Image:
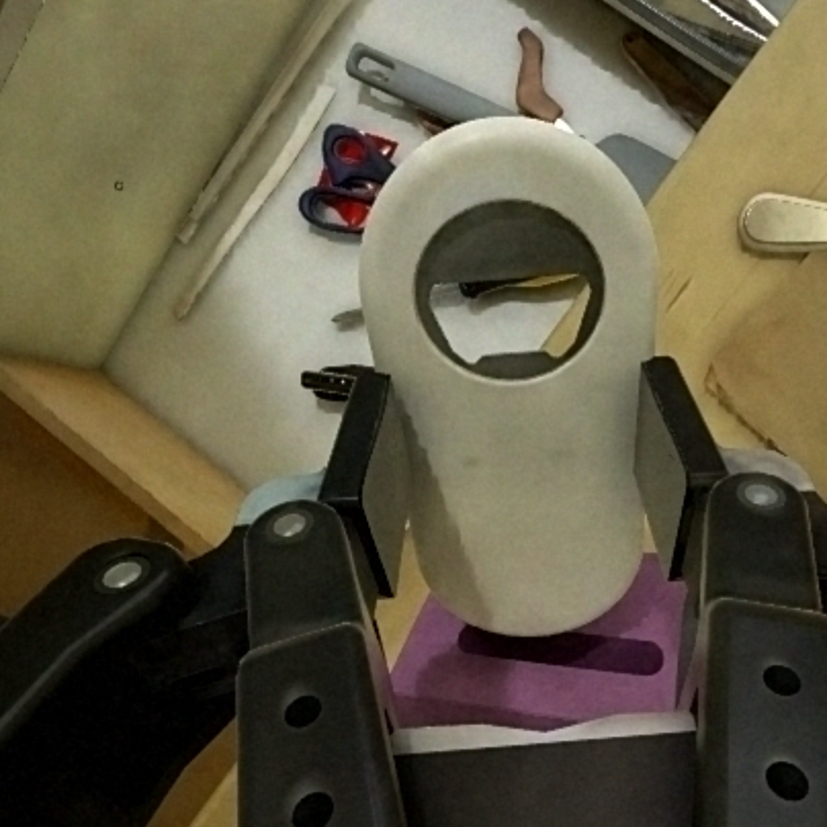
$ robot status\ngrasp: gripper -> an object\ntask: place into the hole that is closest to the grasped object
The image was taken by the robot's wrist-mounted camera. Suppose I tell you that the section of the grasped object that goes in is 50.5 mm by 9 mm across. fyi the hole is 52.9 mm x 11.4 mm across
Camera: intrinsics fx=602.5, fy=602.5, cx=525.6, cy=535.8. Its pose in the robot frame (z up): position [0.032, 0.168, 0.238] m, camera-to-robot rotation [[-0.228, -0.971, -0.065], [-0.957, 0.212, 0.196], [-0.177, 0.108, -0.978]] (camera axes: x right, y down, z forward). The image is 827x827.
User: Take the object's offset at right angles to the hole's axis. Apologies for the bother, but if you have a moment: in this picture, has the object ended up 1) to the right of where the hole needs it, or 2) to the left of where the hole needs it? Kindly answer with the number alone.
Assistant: 2
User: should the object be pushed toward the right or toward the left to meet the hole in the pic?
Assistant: toward the right
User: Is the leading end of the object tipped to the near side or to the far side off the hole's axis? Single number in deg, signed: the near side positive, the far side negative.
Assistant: 2
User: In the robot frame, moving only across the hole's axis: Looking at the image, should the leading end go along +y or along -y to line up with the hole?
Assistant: -y
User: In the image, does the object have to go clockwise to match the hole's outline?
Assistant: Yes.
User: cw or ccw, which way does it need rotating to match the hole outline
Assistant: cw
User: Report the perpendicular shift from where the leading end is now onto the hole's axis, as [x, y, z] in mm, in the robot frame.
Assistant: [-0.8, -4.9, -0.7]
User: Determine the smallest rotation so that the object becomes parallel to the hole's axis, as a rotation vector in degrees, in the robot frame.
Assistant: [-1, -2, 0]
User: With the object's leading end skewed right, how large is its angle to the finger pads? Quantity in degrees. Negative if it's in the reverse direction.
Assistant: 1
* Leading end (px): (535, 630)
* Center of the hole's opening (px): (557, 647)
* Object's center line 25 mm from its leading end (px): (529, 550)
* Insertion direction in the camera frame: [0.08, 0.78, 0.62]
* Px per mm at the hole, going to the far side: 3.0
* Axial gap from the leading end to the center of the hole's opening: 6.7 mm
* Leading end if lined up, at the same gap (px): (556, 629)
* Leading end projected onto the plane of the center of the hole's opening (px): (537, 648)
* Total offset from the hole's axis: 5.0 mm
